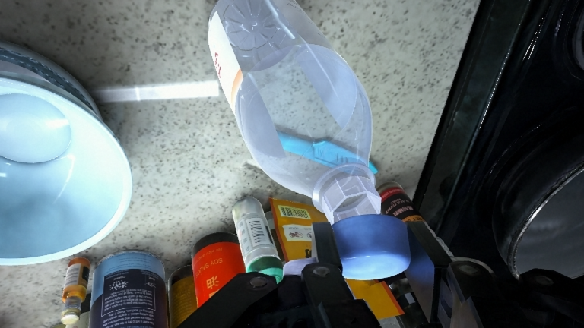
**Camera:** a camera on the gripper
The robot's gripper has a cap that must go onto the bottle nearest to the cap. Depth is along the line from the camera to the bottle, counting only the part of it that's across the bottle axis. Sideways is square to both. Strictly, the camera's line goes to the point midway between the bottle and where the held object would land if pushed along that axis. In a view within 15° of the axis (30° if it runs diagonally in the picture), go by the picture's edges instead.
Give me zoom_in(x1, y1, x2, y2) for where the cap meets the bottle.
zoom_in(280, 120, 470, 310)
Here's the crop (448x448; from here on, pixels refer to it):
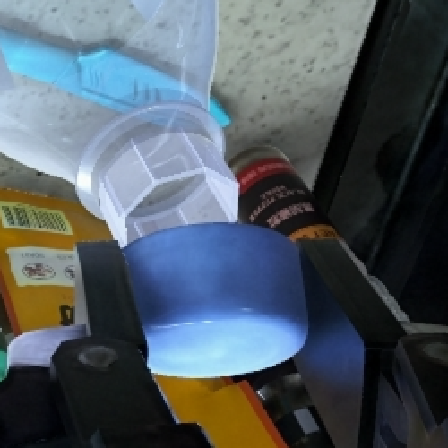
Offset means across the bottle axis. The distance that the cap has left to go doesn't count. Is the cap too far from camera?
No
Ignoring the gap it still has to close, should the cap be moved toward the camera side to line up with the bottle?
No
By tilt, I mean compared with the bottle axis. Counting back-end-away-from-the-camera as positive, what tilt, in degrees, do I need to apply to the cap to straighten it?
-11 degrees
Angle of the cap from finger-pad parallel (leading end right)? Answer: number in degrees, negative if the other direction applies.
0
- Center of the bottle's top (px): (179, 218)
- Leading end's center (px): (203, 263)
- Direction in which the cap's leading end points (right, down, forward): [-0.01, -0.84, 0.55]
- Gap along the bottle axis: 22.6 mm
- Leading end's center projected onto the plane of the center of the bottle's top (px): (155, 176)
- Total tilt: 23°
